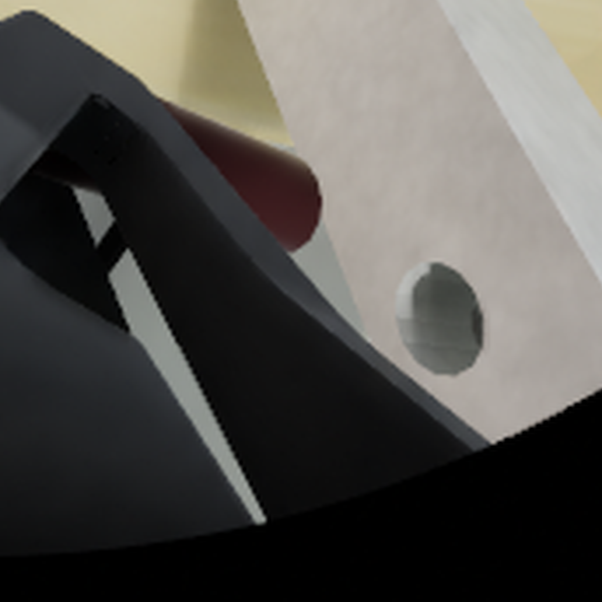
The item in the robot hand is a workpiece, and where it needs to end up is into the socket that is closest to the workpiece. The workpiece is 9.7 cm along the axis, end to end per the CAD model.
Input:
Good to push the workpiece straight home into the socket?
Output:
Not yet. Swing the workpiece's back end 5 degrees down in the image, pivoting on its leading end. Shift the workpiece 9.5 mm down in the image and 3.1 mm away from the camera. Then push it straight in.
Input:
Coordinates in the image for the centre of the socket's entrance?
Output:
[437, 317]
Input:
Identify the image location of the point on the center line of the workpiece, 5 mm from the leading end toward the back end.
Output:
[263, 194]
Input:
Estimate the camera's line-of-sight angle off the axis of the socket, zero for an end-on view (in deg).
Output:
34 degrees
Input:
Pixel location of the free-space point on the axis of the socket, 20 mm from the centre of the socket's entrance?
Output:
[343, 303]
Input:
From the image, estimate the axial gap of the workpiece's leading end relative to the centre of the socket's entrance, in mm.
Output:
35.1 mm
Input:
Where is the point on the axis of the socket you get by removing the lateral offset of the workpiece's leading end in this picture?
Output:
[260, 290]
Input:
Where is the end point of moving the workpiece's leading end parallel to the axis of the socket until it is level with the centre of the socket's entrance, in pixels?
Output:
[462, 244]
